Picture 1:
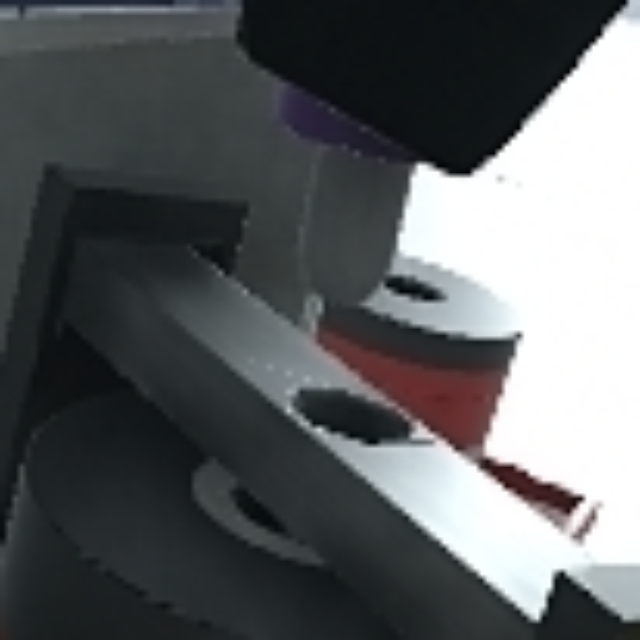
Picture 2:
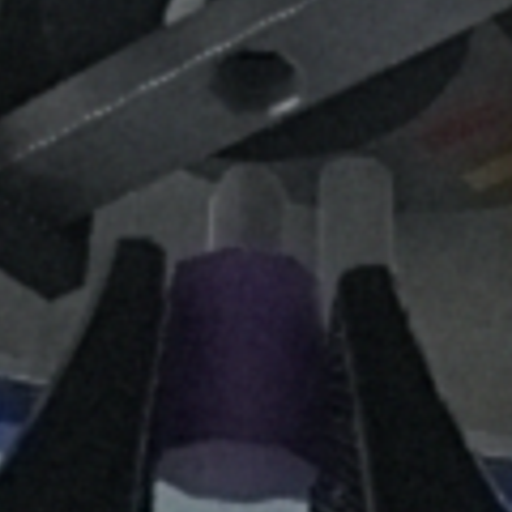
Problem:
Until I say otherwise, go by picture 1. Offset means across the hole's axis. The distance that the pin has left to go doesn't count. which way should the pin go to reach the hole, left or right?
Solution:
right
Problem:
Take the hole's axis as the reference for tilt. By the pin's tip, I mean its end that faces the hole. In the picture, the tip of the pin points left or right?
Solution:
right
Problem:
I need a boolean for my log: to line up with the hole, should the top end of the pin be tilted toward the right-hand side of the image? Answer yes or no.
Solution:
yes
